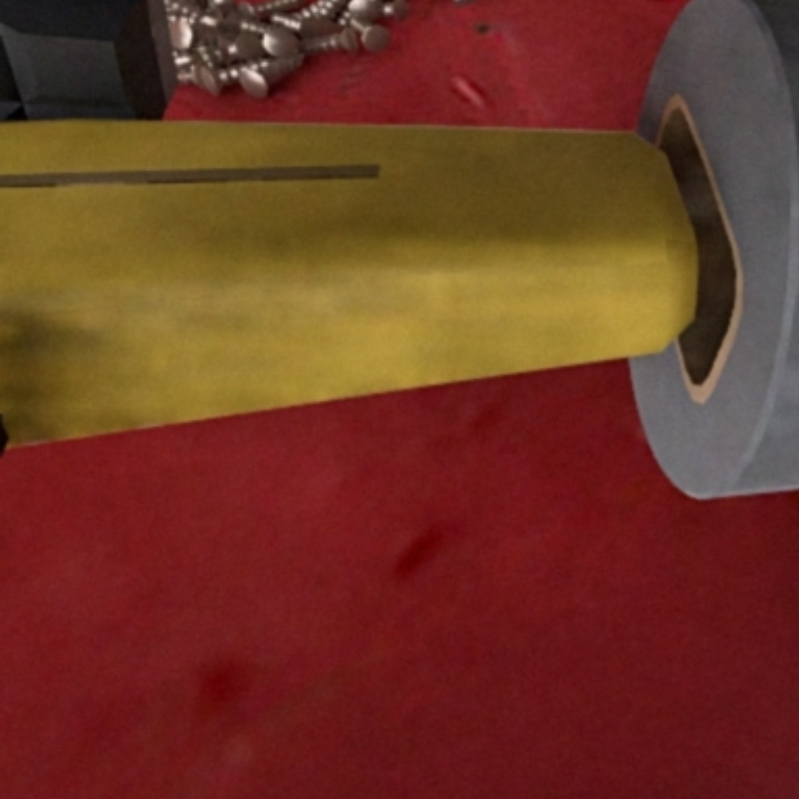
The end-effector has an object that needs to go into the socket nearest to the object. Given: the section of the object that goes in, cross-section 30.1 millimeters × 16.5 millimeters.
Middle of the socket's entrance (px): [685, 237]
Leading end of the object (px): [677, 232]
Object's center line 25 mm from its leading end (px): [418, 247]
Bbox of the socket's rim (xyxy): [647, 109, 736, 385]
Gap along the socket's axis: 0.0017 m
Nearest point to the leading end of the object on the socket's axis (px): [670, 236]
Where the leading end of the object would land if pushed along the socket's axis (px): [693, 233]

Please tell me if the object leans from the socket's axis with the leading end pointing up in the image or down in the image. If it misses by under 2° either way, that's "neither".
Up

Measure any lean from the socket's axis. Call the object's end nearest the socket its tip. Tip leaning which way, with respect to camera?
Toward the camera.

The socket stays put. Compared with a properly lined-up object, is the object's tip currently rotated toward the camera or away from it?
The tip is rotated 9° toward the camera.

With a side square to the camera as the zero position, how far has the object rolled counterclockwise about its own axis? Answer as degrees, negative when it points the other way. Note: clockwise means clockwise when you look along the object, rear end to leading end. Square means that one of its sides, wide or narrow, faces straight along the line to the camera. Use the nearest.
-32

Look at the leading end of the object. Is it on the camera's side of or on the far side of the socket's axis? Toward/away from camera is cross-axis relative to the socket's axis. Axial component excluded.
Camera's side

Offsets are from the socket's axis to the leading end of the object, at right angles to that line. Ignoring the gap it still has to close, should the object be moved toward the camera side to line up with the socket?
No

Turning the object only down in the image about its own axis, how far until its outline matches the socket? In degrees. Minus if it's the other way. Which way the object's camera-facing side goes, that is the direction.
12

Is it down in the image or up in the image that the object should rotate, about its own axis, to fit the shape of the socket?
Down
